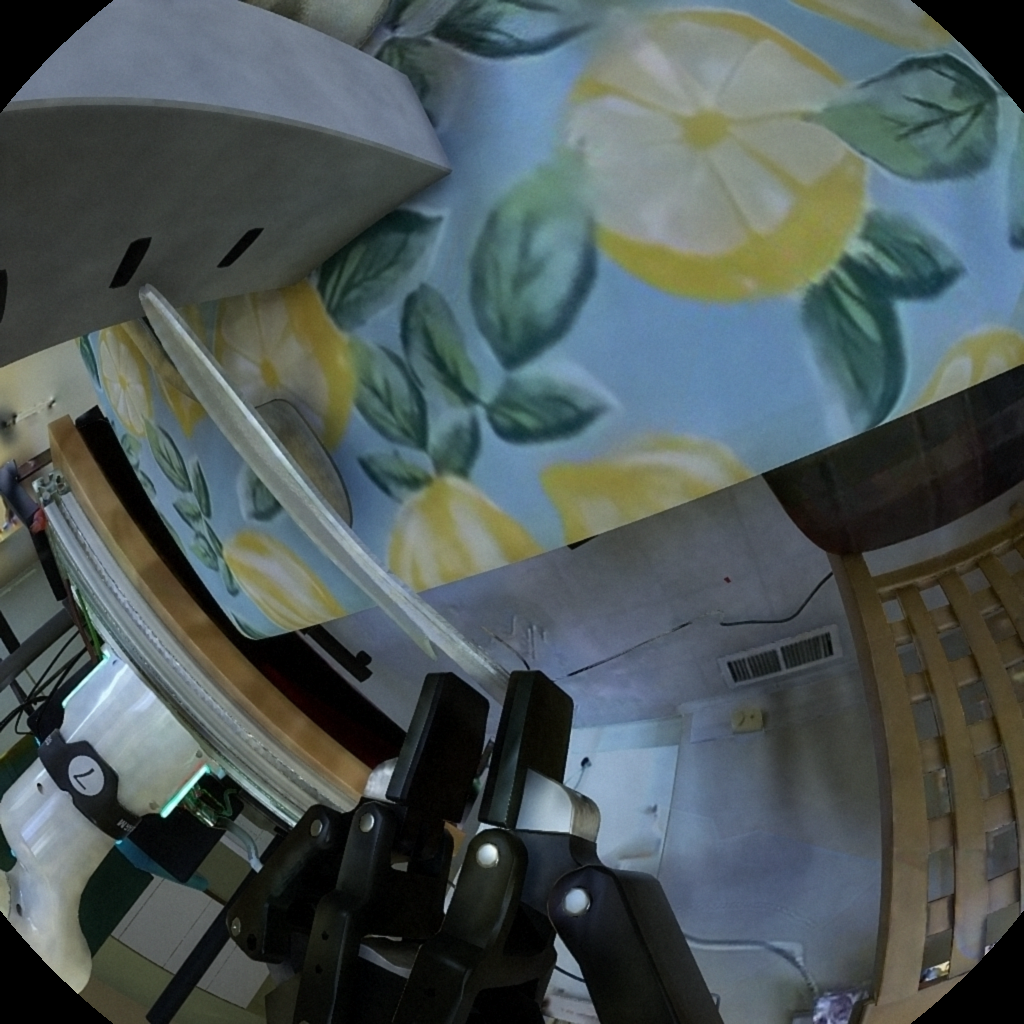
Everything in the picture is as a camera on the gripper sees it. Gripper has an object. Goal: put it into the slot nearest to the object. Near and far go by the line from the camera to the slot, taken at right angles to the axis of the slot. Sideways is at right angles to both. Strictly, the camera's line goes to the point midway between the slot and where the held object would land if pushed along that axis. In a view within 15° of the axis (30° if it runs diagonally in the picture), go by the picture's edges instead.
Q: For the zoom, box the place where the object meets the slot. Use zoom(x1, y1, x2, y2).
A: zoom(20, 120, 330, 430)
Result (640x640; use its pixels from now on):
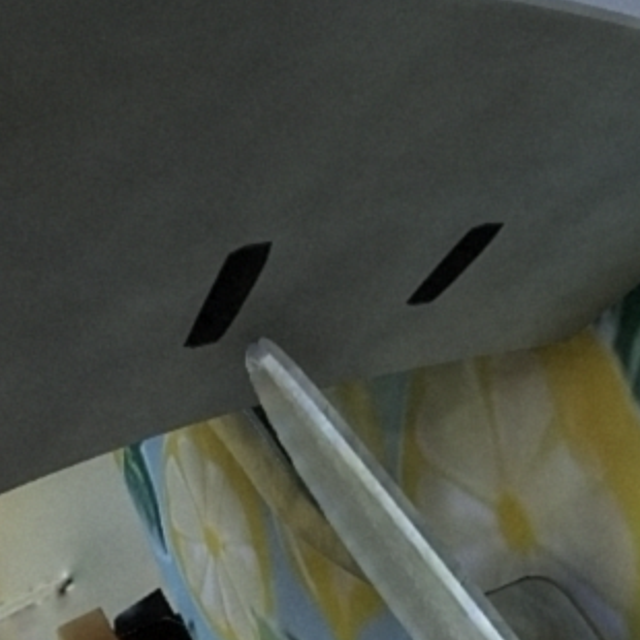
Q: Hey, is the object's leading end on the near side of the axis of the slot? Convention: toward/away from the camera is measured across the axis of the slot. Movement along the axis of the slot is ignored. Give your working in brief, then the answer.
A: Leading end at (250, 346), slot at (227, 297)
Gap along the axis ≈ 2.6 mm
Pushed straight in, it lands at (243, 325)
Its miss has a component of 32.5 px to the far side
Scale that way ≈ 4.6 px/mm
Offset = 32.5 / 4.6 = 7.1 mm
So: no
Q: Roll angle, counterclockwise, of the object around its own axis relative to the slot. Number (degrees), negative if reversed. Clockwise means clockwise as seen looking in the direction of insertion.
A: 8
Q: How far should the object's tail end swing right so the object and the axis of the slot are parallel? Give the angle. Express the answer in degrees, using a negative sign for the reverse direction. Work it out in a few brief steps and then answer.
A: Leading end at (250, 346)
30 mm back along its center line: (410, 566)
If it were straight, that would be at (350, 611)
The difference has a component of 73.0 px right
At about 10.27 px/mm, that's 73.0 / 10.27 = 7.1 mm
Its tail end leans asin(7.1 / 30) = 14° that way, so its leading end points left
So: -14
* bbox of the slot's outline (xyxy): [188, 246, 268, 343]
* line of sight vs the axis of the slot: 61°
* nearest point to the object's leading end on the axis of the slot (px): (233, 320)
